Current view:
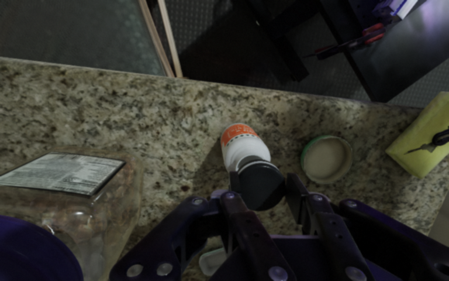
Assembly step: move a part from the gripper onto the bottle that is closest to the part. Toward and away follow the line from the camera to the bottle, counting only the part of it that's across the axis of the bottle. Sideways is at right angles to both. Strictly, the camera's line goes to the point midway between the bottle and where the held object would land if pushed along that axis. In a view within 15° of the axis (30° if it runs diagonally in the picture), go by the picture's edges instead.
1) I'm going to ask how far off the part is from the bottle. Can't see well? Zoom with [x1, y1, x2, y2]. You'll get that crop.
[220, 130, 320, 230]
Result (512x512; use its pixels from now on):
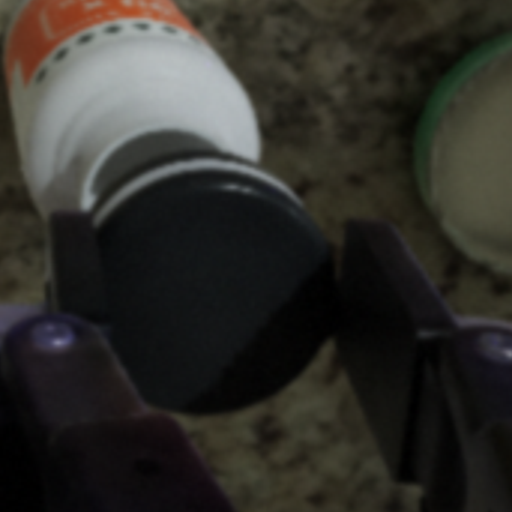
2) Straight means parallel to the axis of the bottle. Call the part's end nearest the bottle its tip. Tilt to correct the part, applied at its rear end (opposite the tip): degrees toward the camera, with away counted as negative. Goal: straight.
-4°
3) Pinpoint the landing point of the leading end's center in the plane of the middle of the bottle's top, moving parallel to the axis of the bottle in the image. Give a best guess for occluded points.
(159, 193)
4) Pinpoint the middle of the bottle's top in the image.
(164, 201)
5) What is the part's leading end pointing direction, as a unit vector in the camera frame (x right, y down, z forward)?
[-0.03, -0.23, 0.97]
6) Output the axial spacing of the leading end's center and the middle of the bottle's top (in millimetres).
28.8
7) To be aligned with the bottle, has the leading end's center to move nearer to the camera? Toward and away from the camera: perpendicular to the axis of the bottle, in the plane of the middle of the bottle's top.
no
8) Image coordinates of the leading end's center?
(193, 264)
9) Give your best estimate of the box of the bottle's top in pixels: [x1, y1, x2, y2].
[81, 123, 245, 276]
